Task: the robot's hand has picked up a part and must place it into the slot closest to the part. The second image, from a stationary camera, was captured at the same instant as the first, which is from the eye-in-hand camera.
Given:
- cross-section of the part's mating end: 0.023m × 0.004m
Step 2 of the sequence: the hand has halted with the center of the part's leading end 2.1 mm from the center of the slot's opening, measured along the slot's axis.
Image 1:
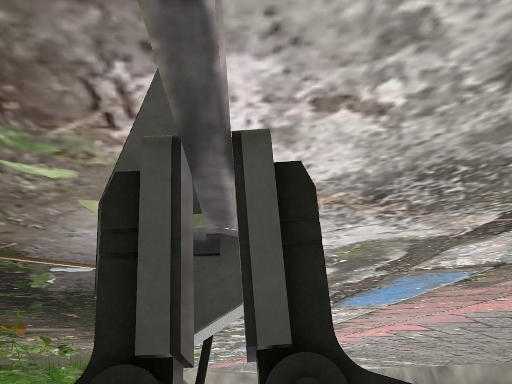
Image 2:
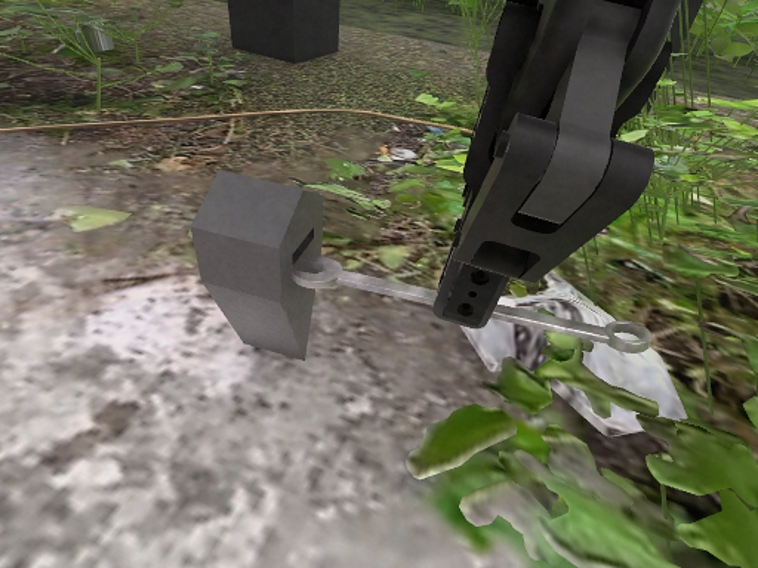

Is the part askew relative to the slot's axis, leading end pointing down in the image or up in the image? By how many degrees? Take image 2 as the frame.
2 degrees down
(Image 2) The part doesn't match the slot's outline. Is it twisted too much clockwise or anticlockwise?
clockwise
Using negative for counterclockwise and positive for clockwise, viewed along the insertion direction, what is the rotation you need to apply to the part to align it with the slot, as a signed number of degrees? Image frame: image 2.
-8°
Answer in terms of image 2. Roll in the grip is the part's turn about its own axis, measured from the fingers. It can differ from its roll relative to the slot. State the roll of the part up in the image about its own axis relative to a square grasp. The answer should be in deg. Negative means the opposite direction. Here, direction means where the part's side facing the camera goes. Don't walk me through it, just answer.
9
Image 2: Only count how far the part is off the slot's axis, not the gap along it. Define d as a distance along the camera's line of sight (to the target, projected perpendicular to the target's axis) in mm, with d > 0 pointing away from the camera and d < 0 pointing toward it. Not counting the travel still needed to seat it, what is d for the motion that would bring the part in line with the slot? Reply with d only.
9.6
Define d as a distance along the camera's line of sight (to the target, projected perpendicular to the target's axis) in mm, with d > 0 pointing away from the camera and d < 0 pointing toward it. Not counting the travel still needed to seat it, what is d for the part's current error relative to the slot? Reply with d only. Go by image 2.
-9.6
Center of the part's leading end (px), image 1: (223, 236)
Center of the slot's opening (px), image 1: (178, 246)
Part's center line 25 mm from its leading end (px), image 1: (220, 218)
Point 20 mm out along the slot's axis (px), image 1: (171, 231)
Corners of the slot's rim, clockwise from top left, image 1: (137, 237), (219, 234), (220, 255), (137, 258)
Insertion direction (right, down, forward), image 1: [-0.03, 0.30, 0.95]
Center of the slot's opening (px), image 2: (303, 245)
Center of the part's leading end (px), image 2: (295, 267)
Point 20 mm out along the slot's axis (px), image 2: (344, 255)
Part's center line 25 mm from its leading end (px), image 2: (349, 279)
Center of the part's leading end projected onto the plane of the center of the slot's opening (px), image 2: (291, 266)
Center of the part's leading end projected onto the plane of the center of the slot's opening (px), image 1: (223, 238)
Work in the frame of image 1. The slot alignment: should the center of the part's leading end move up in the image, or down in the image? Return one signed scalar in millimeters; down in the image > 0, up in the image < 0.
2.7
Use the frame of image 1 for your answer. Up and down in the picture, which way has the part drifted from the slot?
Up
